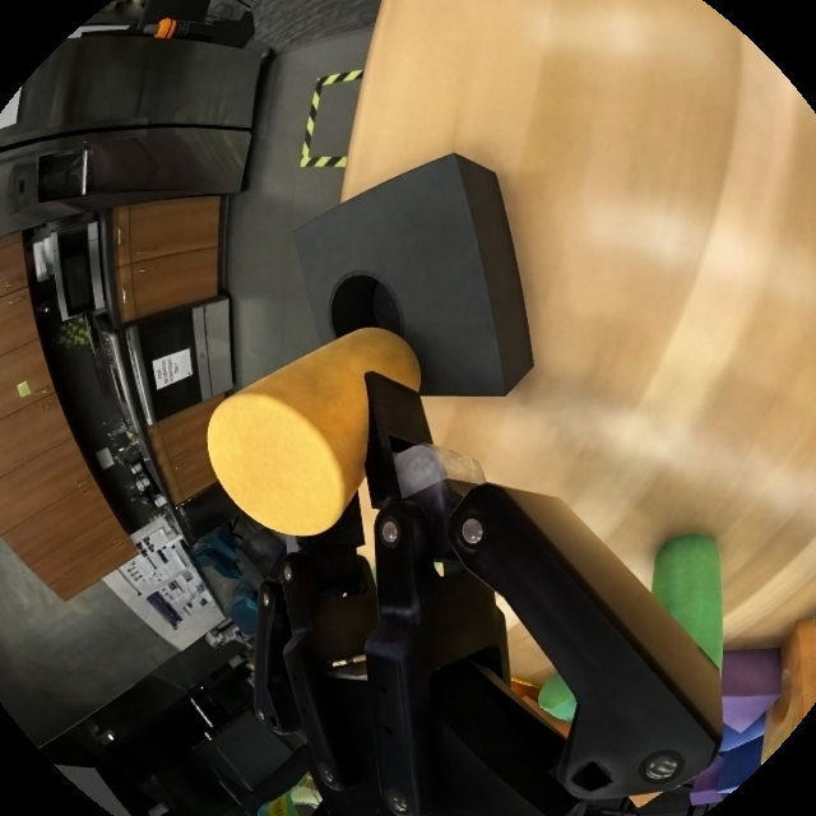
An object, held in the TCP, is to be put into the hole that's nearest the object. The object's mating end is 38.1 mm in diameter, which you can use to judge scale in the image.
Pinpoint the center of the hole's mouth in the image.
[362, 320]

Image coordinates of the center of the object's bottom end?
[374, 373]

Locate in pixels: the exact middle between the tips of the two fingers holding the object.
[349, 413]

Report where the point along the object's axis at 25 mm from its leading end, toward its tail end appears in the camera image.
[350, 395]

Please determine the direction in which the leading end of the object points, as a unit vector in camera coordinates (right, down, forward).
[0.24, -0.38, 0.89]

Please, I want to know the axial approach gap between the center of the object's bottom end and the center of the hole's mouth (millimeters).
8.2 mm

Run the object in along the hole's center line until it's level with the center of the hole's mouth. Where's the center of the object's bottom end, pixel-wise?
[387, 367]

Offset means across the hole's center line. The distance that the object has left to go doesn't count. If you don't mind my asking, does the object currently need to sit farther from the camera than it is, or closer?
farther

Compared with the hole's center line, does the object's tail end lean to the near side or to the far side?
Near side
